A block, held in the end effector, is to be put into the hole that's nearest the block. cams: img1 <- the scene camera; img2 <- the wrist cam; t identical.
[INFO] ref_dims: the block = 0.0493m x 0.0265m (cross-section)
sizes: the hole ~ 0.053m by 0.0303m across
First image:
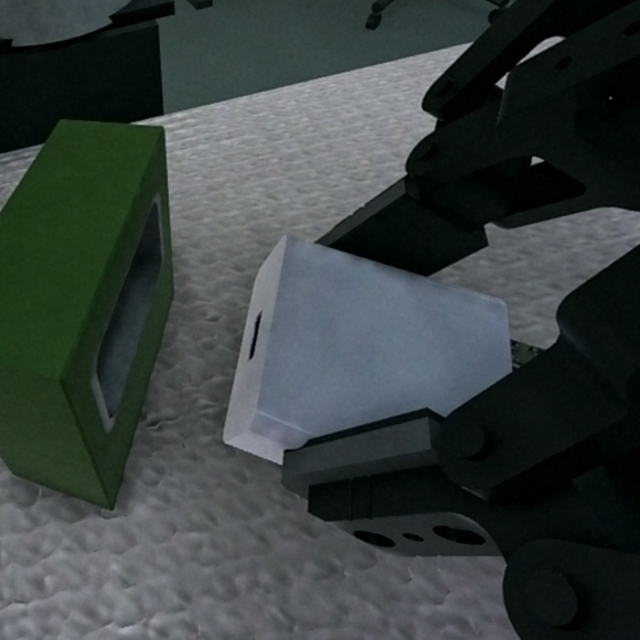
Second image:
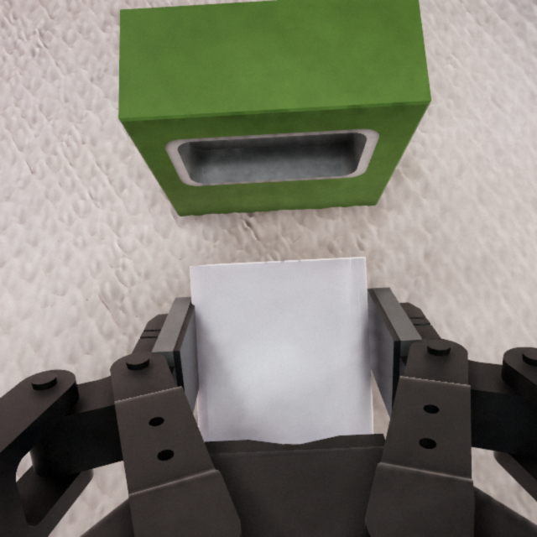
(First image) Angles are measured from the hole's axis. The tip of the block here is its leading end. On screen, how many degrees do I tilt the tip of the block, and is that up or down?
8°, down

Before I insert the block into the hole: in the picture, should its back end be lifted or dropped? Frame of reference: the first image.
Lifted

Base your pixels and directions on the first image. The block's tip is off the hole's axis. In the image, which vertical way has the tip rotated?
Up

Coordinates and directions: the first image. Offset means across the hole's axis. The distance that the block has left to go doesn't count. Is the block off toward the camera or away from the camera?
away from the camera

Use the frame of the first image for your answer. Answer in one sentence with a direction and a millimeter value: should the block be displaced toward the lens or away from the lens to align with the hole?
It should be displaced 3.8 mm toward the lens.

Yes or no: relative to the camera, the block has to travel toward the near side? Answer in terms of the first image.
Yes

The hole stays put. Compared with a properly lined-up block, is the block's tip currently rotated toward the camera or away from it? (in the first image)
The tip is rotated 12° toward the camera.

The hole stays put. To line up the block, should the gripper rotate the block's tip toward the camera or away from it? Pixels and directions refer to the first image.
Rotate the tip 12° away from the camera.

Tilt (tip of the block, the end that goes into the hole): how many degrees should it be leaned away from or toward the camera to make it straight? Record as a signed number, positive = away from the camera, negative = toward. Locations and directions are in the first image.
12°

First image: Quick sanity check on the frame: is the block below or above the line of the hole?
Below

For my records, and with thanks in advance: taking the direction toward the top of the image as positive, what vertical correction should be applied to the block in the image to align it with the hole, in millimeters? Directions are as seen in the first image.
+1.7 mm
